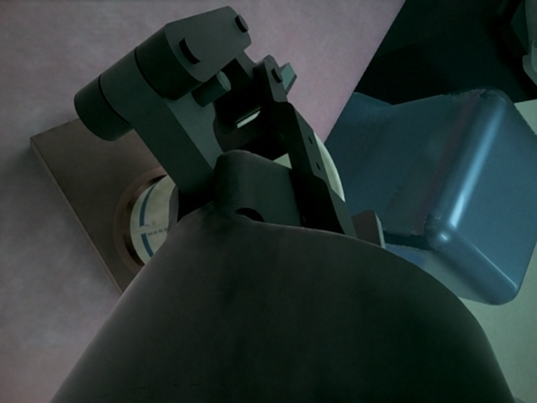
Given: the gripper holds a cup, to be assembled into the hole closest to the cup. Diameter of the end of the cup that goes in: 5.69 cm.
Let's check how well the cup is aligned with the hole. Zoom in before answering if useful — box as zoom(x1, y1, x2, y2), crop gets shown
zoom(50, 130, 240, 320)
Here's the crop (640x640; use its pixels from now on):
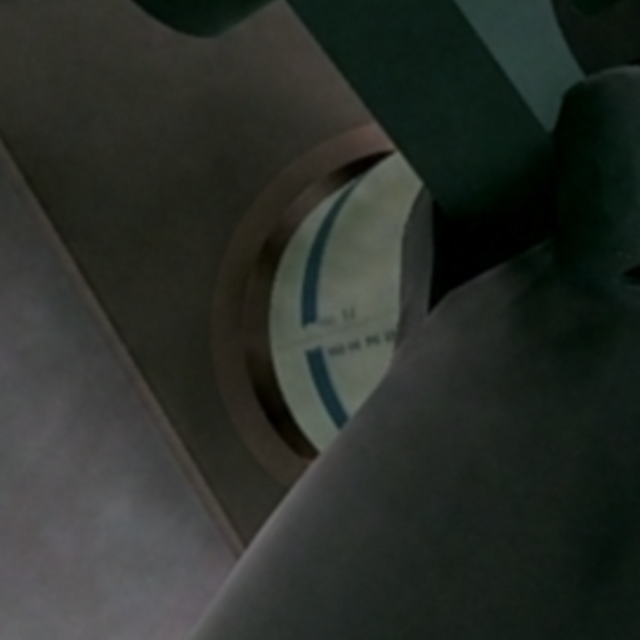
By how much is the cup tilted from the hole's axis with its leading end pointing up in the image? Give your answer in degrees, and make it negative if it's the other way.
-17
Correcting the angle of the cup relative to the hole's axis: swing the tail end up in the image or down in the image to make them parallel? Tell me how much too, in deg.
down, 17°
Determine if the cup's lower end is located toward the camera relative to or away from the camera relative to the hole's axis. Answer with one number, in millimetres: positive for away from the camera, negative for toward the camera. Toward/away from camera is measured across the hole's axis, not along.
-4
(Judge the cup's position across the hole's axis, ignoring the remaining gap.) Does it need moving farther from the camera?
Yes.
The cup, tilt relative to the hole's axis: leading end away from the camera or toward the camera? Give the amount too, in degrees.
toward, 12°
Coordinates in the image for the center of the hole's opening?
(426, 322)
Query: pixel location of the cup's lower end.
(422, 332)
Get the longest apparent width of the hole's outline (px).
356 px
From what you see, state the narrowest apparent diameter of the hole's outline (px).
340 px
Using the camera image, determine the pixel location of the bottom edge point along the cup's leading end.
(399, 497)
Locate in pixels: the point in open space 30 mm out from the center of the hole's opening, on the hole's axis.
(488, 339)
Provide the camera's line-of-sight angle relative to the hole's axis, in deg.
18°
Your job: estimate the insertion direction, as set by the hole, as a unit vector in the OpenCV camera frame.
[-0.50, -0.03, 0.86]
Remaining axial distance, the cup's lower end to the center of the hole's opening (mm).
11 mm
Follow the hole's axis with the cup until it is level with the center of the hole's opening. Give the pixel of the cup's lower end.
(401, 327)
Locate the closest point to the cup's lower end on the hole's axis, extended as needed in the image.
(447, 328)
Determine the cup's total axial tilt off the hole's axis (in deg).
20°
